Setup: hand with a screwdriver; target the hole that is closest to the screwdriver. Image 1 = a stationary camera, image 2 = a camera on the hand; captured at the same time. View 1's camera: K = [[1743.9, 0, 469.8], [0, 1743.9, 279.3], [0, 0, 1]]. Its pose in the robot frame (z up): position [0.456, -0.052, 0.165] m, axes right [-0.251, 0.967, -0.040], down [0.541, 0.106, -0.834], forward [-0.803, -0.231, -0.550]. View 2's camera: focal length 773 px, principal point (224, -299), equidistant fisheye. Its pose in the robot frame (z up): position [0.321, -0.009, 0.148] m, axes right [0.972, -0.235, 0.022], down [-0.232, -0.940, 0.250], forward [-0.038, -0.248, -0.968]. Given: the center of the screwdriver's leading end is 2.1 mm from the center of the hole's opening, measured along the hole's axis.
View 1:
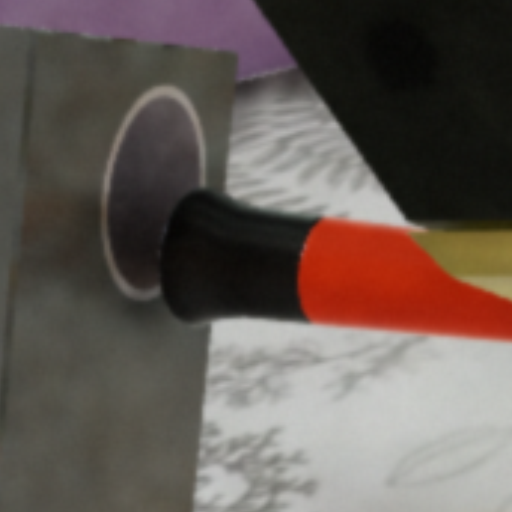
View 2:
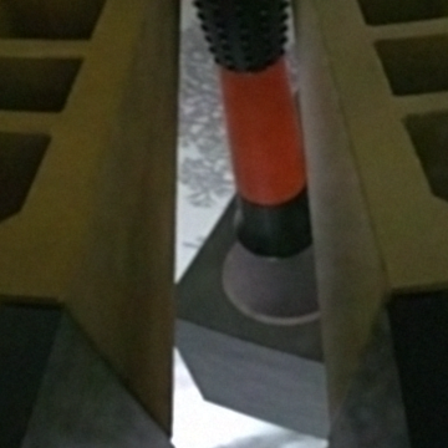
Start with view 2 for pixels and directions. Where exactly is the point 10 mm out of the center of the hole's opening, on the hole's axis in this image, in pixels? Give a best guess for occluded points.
(283, 238)
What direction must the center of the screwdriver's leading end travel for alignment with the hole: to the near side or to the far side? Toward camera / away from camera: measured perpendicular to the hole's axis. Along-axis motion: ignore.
near side
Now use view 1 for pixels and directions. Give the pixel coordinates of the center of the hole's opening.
(156, 193)
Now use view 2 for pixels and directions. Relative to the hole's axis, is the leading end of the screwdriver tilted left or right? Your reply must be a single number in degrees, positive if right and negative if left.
-1.6
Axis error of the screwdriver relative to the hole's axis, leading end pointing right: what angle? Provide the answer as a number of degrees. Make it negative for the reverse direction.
-1.6
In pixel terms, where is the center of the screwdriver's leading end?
(279, 227)
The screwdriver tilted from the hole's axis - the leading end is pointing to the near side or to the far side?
far side
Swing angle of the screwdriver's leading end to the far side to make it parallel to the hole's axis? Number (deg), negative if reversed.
-3.8
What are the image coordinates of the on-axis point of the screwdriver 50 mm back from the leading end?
(247, 41)
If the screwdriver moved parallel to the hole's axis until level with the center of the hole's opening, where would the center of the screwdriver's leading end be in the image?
(280, 233)
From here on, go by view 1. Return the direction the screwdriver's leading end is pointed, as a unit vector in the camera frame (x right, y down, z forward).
[-0.93, -0.11, 0.35]
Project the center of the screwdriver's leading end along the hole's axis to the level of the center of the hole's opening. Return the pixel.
(171, 252)
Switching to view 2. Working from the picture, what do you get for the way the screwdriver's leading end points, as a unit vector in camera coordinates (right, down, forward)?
[0.13, 0.94, 0.31]
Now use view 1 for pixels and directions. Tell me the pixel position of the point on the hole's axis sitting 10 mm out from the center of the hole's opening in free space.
(238, 205)
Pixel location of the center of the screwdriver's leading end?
(187, 254)
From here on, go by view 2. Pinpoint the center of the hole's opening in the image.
(290, 268)
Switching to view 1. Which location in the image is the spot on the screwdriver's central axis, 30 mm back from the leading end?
(432, 283)
